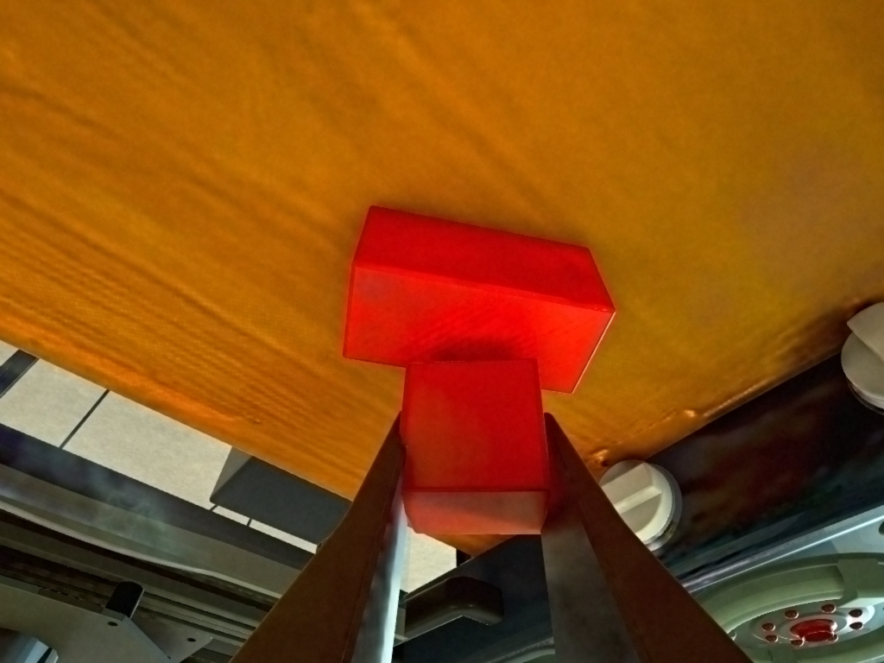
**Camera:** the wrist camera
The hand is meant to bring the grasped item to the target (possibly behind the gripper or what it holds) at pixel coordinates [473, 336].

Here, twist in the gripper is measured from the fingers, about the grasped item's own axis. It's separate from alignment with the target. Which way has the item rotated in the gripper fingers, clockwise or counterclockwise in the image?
Counterclockwise
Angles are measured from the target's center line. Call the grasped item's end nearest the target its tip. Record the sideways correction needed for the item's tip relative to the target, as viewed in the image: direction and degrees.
Left, 2°
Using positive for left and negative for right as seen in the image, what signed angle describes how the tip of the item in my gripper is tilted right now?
-2°
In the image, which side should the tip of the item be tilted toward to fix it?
Left
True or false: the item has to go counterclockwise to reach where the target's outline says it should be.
False.
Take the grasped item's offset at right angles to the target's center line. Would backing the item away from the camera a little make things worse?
Yes
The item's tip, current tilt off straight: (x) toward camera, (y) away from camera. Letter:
x
